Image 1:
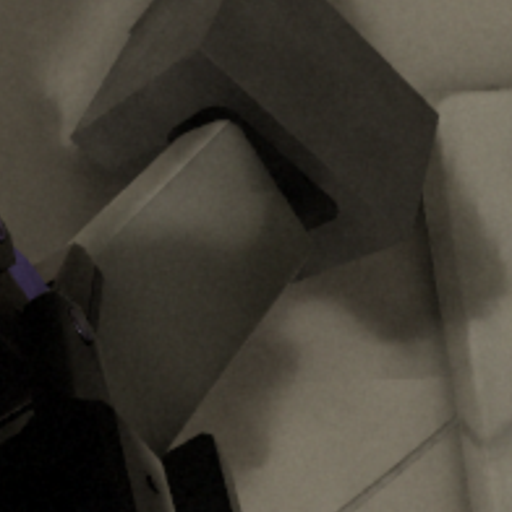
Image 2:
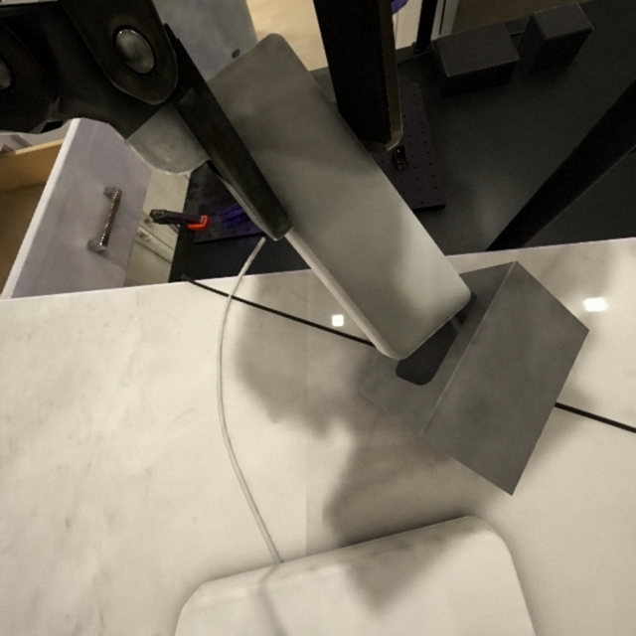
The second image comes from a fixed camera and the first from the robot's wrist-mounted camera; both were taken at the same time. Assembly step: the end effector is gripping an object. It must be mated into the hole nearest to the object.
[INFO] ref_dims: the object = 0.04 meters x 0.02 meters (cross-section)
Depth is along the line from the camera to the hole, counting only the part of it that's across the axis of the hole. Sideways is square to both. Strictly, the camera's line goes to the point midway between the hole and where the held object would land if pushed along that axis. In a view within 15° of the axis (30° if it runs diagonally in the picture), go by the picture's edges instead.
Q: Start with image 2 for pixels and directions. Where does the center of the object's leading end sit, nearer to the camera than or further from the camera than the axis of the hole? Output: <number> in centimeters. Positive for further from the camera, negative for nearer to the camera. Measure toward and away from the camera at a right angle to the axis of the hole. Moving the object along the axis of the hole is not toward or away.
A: -0.17
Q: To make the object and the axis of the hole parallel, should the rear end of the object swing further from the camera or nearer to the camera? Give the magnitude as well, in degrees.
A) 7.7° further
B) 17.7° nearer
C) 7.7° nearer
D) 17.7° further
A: C
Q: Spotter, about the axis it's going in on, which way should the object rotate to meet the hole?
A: Counterclockwise
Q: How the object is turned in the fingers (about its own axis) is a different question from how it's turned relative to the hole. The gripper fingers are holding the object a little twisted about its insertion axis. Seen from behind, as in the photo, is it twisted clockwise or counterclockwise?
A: Counterclockwise
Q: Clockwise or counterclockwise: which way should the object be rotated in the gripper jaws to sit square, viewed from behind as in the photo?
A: Clockwise
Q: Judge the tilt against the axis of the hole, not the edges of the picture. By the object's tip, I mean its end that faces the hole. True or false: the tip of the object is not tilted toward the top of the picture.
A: True
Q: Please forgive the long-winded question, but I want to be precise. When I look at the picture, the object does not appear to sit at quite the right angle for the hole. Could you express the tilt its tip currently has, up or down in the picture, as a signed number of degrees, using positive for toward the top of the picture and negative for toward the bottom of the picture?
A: -13.2°
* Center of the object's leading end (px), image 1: [252, 187]
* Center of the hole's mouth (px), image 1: [253, 175]
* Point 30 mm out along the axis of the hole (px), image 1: [215, 271]
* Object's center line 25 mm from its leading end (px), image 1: [197, 250]
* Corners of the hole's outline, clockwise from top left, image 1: [158, 137], [220, 98], [348, 213], [281, 242]
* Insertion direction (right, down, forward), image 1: [0.30, -0.72, 0.62]
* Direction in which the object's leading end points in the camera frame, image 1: [0.50, -0.55, 0.67]
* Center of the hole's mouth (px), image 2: [433, 336]
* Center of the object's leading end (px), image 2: [427, 329]
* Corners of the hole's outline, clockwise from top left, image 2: [437, 296], [482, 290], [427, 389], [391, 374]
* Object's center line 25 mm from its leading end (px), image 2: [390, 281]
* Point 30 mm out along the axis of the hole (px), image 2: [379, 294]
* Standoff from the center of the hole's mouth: 0.52 cm
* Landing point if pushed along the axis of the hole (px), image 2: [436, 336]
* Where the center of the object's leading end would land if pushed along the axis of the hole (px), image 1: [258, 172]
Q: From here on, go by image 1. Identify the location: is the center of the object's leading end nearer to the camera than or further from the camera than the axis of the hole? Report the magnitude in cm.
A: 0.17 cm nearer
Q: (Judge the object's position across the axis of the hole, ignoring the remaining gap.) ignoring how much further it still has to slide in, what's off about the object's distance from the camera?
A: it's too close
